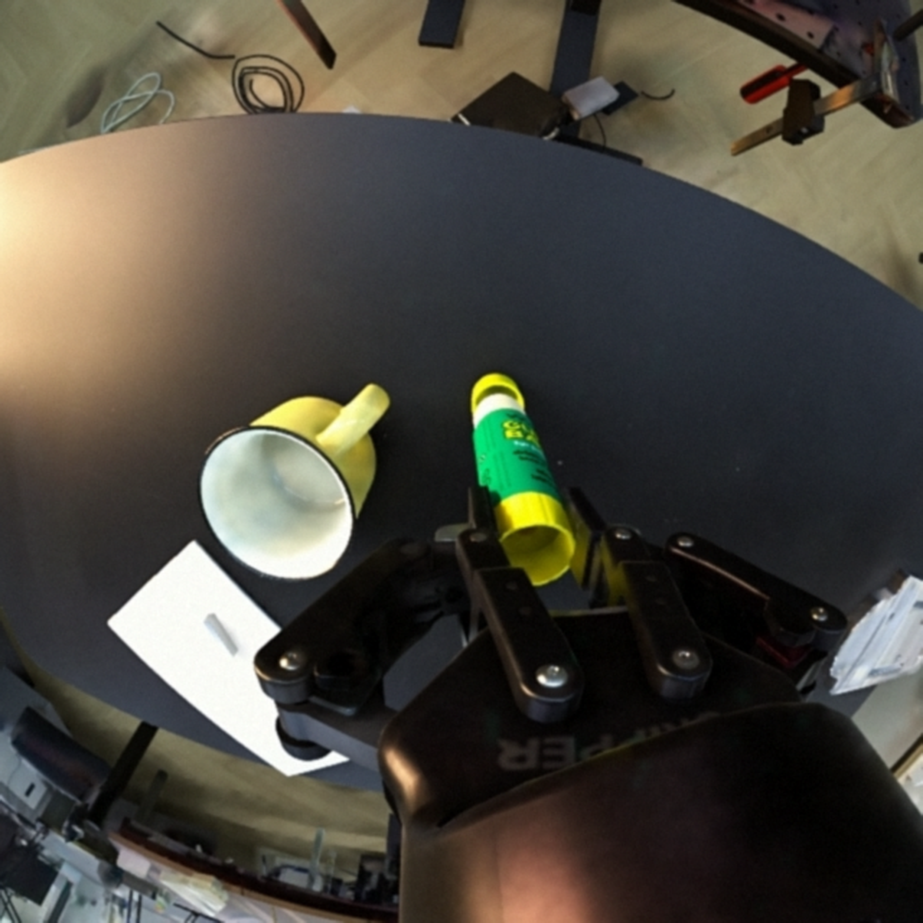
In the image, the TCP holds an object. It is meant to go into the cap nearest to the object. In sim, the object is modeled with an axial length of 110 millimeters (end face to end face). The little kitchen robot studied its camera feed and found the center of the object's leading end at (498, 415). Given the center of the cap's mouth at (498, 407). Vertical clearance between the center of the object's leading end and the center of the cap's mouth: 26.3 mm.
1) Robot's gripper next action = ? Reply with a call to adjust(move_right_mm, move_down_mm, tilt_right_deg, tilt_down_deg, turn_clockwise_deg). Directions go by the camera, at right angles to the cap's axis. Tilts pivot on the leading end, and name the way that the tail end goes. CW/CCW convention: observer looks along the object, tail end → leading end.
adjust(1.1, 2.7, -4, -10, 0)
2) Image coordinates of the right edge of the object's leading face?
(521, 414)
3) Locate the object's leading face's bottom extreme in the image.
(497, 435)
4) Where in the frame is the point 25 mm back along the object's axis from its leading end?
(504, 436)
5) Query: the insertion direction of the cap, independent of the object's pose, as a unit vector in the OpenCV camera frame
[0.03, -0.36, 0.93]
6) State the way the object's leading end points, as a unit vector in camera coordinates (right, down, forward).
[-0.04, -0.51, 0.86]
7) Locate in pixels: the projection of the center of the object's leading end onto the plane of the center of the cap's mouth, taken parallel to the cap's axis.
(496, 403)
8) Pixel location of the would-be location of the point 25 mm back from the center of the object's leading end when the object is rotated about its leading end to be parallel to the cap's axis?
(501, 429)
